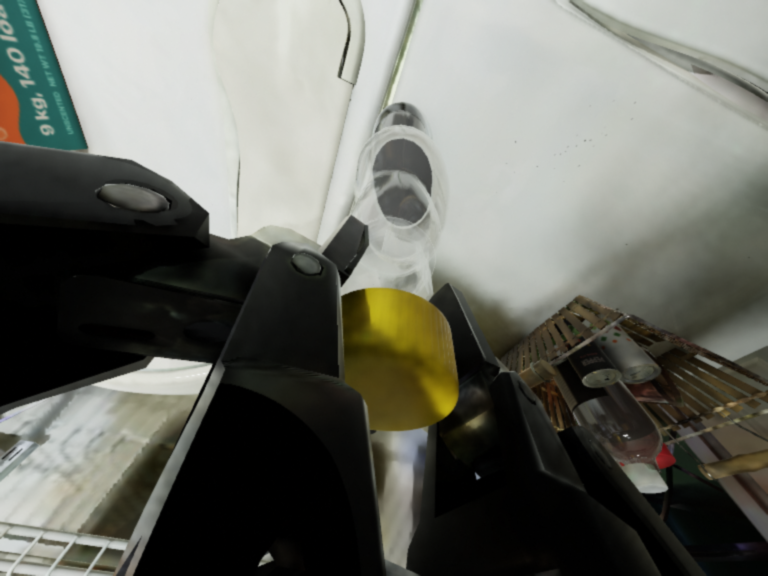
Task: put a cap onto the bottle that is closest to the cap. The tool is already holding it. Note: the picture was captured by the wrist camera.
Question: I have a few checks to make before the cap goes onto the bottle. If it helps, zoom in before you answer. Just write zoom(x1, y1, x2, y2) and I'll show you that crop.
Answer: zoom(300, 140, 580, 420)
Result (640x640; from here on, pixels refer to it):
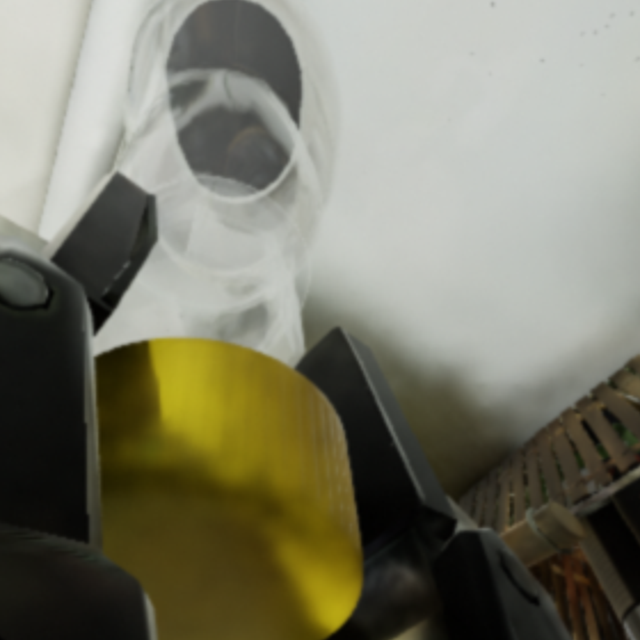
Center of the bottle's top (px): [192, 349]
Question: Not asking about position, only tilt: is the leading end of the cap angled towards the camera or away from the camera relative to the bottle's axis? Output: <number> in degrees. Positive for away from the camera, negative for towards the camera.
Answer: -0.4
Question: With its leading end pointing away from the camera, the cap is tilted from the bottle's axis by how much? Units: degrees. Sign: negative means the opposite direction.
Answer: -0.4
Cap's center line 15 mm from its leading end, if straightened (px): [178, 573]
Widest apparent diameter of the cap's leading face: 301 px
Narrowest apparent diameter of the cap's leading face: 200 px
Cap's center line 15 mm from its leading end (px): [178, 574]
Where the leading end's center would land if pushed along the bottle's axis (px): [202, 374]
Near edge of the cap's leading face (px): [210, 335]
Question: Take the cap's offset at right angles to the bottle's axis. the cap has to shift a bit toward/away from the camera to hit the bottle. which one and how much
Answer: toward, 4.1 mm
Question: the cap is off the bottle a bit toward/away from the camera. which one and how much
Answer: away, 4.1 mm
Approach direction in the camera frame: [0.09, -0.60, 0.79]
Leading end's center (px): [192, 452]
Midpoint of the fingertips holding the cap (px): [213, 307]
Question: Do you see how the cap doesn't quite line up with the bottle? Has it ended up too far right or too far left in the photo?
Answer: It's ended up too far right.
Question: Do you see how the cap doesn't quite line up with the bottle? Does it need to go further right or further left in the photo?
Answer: It needs to go further left.
